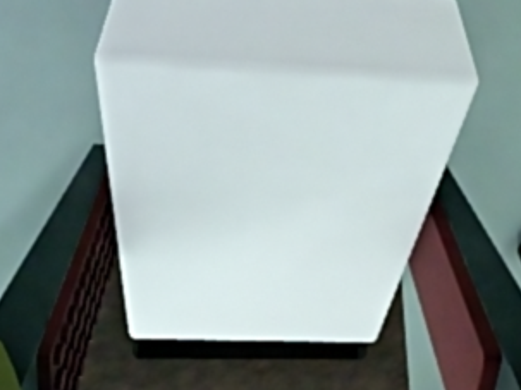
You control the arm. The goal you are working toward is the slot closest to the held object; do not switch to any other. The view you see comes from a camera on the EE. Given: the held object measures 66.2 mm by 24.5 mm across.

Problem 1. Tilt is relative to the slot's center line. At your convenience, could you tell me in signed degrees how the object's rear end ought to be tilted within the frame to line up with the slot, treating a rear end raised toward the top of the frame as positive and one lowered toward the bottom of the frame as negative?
-15°

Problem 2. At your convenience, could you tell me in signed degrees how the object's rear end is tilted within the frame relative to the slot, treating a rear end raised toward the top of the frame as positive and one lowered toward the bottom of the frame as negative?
+15°
